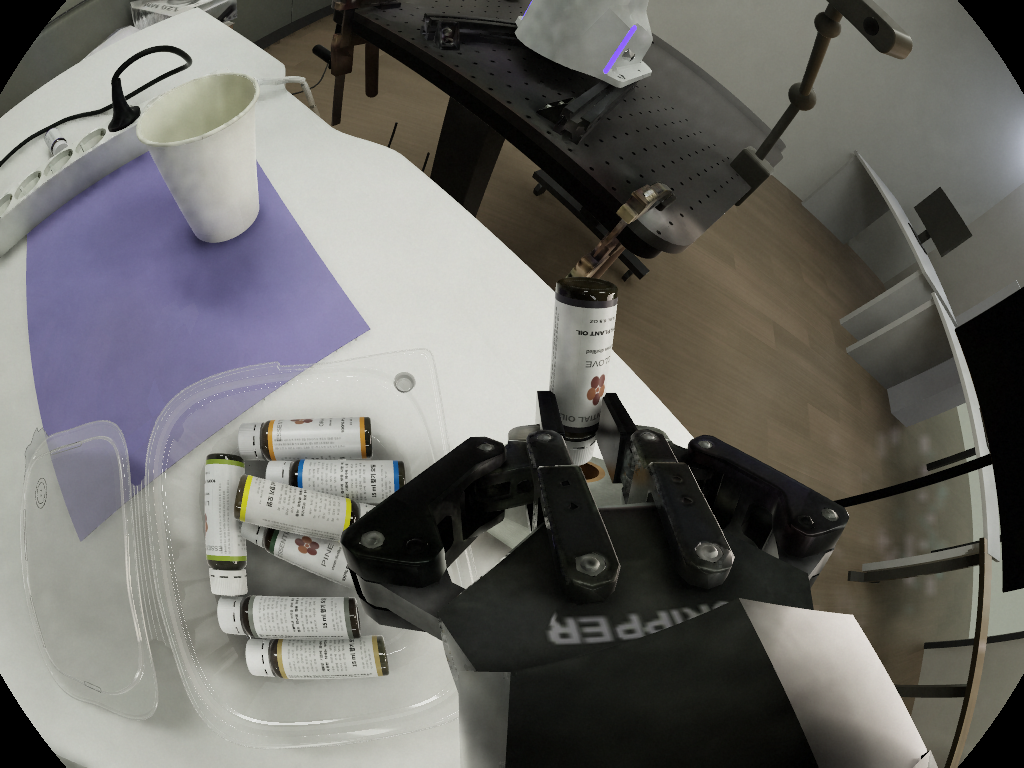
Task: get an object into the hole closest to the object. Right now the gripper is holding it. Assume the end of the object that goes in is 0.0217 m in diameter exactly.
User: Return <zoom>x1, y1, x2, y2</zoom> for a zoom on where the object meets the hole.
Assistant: <zoom>450, 280, 670, 500</zoom>
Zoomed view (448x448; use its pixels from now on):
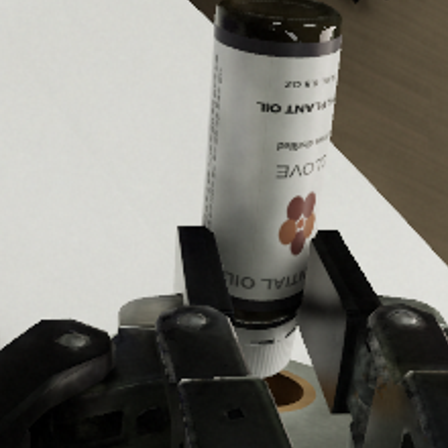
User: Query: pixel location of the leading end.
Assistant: (244, 351)
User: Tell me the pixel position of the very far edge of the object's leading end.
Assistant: (248, 324)
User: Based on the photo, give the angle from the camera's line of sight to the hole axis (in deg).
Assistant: 68.0°
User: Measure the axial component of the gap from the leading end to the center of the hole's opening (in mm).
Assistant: 10 mm
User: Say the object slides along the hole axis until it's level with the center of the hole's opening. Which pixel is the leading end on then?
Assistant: (238, 391)
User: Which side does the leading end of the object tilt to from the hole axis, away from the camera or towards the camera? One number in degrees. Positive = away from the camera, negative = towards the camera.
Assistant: 17.5
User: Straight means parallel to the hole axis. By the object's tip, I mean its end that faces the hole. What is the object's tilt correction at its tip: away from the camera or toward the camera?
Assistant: The tip needs 17.5° toward the camera.
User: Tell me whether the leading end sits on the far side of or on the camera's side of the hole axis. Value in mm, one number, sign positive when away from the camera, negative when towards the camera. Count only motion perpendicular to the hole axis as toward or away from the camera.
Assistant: -5
